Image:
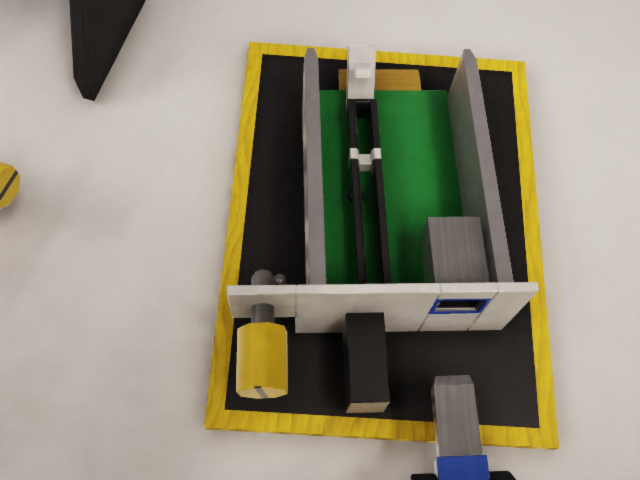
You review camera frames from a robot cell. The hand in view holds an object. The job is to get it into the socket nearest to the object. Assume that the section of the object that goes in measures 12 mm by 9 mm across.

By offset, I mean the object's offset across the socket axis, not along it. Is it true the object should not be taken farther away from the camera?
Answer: Yes
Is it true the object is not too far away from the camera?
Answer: No
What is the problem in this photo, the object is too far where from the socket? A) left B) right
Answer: A
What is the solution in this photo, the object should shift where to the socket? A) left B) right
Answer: B
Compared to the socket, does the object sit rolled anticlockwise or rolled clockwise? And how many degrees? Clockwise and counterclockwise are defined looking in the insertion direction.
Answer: anticlockwise, 8 degrees
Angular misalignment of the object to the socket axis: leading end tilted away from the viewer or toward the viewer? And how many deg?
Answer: 0 degrees
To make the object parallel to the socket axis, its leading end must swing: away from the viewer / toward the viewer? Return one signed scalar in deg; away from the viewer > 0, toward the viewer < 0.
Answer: 0
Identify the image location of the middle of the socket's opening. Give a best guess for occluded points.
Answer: (459, 306)
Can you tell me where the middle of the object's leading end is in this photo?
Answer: (450, 378)
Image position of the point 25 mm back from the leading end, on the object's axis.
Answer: (460, 465)
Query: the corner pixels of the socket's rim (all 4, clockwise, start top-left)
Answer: (441, 301), (485, 300), (476, 311), (434, 312)
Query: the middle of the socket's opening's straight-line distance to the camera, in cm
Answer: 21.0 cm
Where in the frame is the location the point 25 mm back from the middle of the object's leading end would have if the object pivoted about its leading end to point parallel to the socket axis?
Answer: (460, 465)
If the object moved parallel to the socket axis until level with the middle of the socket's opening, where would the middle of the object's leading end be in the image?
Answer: (443, 310)
